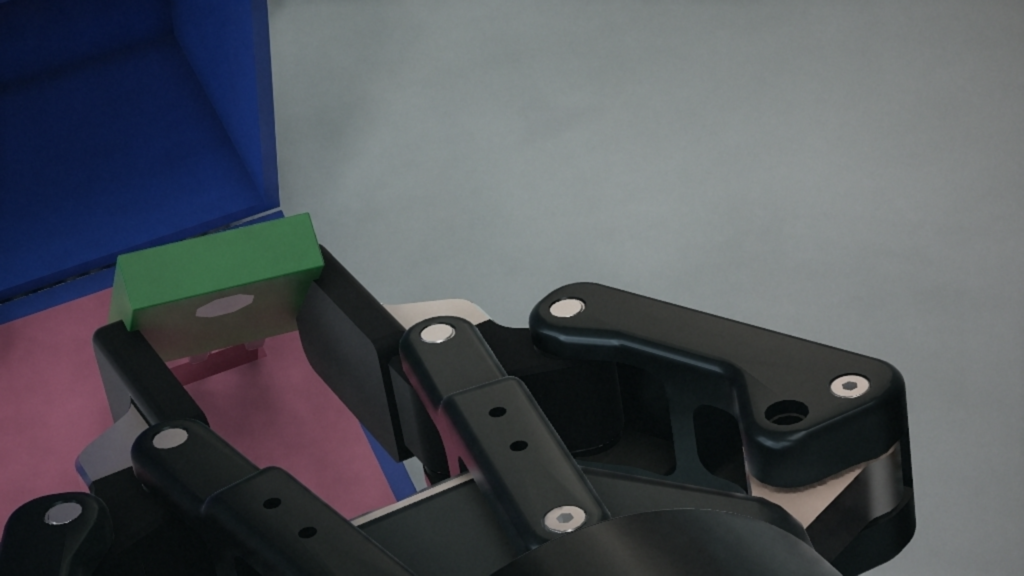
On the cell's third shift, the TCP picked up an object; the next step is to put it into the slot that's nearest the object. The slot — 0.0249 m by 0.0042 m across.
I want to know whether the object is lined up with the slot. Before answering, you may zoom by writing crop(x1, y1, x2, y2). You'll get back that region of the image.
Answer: crop(10, 80, 390, 460)
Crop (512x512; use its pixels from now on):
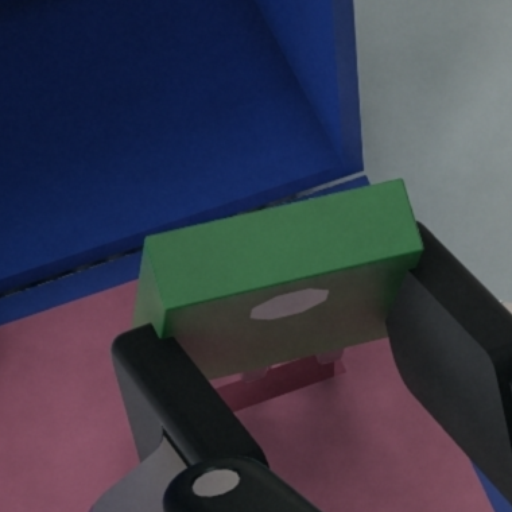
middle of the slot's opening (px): (250, 391)
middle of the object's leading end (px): (248, 377)
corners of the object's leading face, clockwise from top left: (163, 391), (328, 351), (332, 364), (166, 404)
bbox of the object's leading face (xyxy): [163, 351, 332, 404]
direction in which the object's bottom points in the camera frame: [-0.20, 0.31, 0.93]
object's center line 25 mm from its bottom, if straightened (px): (246, 281)
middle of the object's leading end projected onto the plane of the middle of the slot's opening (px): (248, 379)
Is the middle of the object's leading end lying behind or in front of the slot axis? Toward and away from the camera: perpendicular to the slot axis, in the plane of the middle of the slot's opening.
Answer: behind
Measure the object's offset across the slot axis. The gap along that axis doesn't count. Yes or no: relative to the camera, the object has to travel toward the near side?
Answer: Yes
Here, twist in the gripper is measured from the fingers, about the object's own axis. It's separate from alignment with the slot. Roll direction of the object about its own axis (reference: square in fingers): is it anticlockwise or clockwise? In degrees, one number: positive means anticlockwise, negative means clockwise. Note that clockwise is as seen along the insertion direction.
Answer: -8
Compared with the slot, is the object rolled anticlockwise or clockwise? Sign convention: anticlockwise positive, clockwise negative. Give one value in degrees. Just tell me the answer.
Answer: -6
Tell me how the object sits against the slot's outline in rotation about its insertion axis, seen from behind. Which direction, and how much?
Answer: Clockwise, 6 degrees
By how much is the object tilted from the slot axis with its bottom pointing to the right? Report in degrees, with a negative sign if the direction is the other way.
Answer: -5
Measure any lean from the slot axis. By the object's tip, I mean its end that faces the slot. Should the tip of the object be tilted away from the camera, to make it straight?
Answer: No
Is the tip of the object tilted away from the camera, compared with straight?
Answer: Yes
